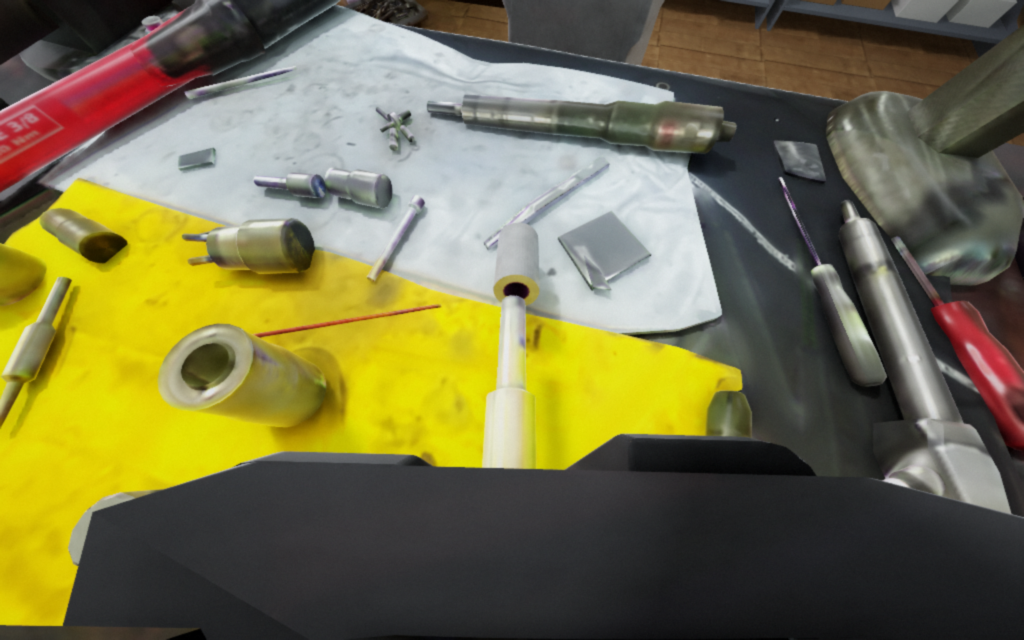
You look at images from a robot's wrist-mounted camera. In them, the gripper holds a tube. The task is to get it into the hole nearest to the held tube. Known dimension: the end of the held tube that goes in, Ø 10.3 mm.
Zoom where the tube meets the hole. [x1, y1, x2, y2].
[450, 240, 610, 400]
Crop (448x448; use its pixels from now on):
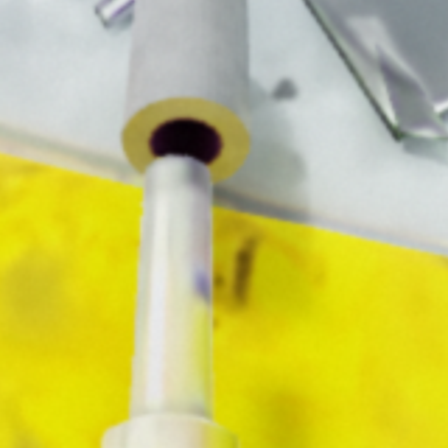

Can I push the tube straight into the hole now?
Not yet. Tilt the tube's tail end 9 deg toward the camera, pivoting on its leading end. Move the tube 1.1 mm right and 5.0 mm away from the camera. Then guide it straight in.

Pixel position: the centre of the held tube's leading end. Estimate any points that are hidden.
[177, 171]

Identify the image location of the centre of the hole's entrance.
[185, 144]

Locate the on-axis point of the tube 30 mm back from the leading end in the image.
[172, 359]

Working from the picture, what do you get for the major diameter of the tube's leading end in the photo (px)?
67 px

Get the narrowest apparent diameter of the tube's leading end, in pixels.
37 px

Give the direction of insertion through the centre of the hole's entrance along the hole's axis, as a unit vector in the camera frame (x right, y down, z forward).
[0.04, -0.77, 0.64]

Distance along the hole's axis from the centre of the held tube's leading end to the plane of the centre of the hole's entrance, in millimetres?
10.7 mm

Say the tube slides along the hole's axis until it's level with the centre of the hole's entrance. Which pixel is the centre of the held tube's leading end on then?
[180, 122]

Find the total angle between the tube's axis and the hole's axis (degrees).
9 deg
